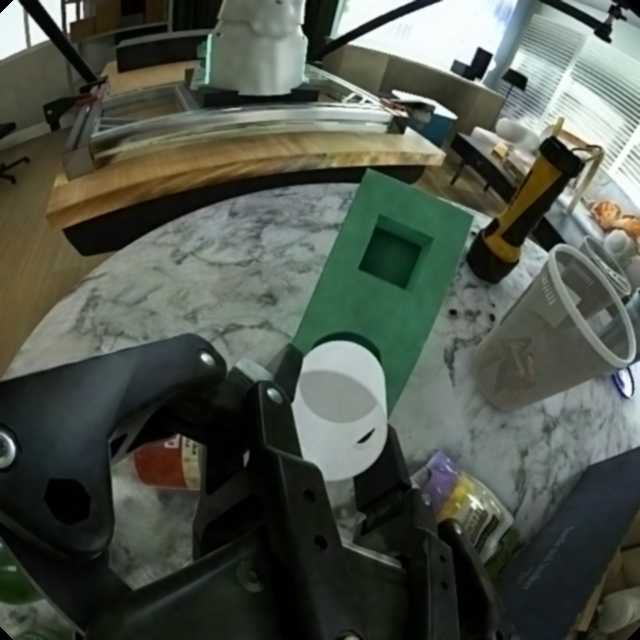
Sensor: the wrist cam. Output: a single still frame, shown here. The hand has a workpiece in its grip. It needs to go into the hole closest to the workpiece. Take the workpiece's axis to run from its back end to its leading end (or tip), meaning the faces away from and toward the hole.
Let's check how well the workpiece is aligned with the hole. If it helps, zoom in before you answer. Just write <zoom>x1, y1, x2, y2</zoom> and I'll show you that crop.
<zoom>260, 290, 430, 460</zoom>
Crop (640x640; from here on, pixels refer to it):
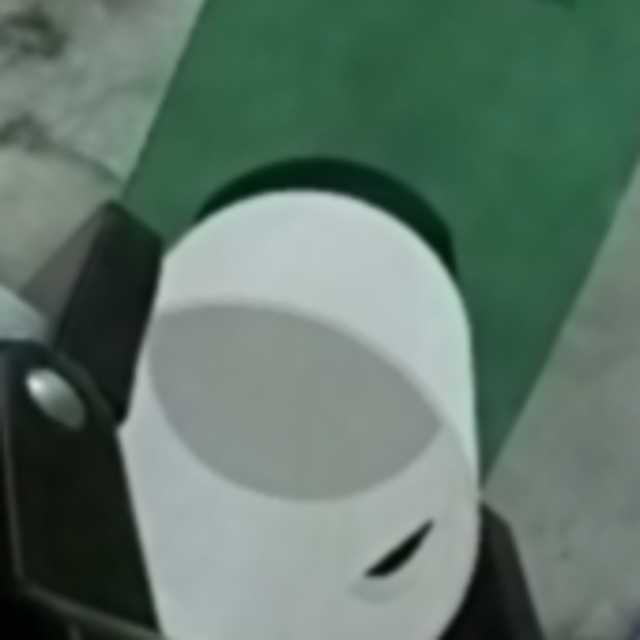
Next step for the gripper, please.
Swing the workpiece's back end 4.7° to the right and 4.1° toward the top of the picture, pivoting on its leading end. Shift the workpiece 1 mm to the right and 2 mm toward the top of the picture. Then slide it straight in.
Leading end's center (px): [303, 353]
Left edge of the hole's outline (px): [150, 315]
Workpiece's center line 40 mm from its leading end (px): [253, 484]
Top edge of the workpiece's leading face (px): [303, 187]
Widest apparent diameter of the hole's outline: 319 px
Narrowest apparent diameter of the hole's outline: 311 px
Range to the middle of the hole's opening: 16.6 cm
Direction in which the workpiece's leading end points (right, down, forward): [0.19, -0.14, 0.97]
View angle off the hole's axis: 14.4°
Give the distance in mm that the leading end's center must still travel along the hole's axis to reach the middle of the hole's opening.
Can't tell exactly from nearly end-on: roughly 0 to 14 mm. A side view would help.
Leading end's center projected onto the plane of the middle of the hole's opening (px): [306, 331]
